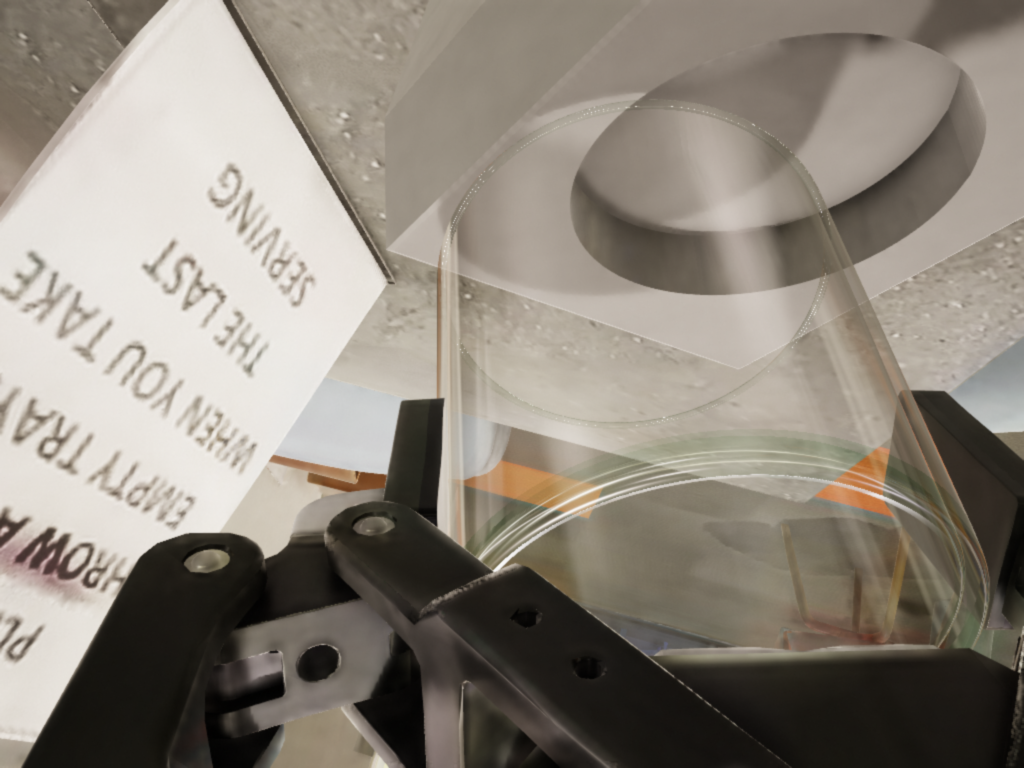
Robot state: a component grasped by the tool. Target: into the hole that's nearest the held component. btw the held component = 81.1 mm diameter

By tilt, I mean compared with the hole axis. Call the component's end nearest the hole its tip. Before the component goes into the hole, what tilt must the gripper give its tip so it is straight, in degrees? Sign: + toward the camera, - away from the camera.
+22°

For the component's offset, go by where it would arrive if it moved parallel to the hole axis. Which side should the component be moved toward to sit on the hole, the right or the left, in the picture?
right

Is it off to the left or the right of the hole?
left

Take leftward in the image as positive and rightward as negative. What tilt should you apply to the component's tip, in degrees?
-4°
